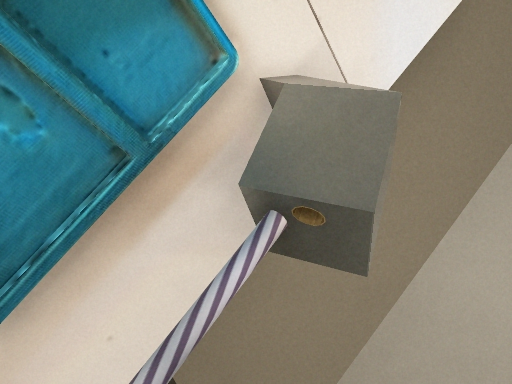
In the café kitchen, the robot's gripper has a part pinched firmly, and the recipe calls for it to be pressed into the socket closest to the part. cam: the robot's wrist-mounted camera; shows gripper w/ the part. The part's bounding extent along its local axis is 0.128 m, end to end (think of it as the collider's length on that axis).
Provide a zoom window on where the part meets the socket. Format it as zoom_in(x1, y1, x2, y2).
zoom_in(200, 170, 350, 320)
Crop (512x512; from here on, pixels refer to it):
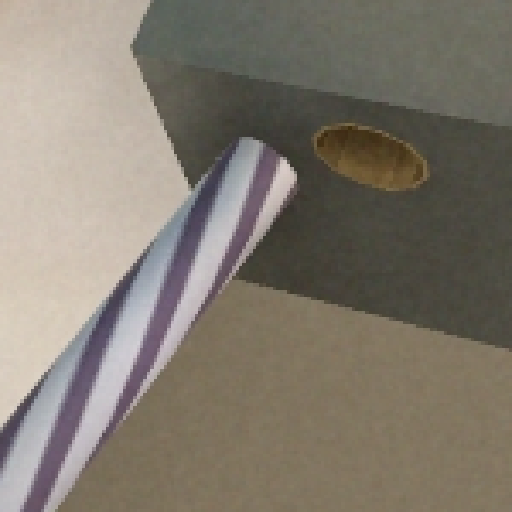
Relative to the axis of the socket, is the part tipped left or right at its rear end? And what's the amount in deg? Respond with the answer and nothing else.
left, 15.5°
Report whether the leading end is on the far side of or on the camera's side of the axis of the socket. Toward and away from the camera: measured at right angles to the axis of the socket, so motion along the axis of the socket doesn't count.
far side
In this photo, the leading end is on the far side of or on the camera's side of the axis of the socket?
far side
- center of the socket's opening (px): (369,157)
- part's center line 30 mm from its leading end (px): (57,429)
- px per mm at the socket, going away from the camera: 5.2
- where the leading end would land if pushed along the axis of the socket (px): (275,138)
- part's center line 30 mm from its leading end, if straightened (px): (145,482)
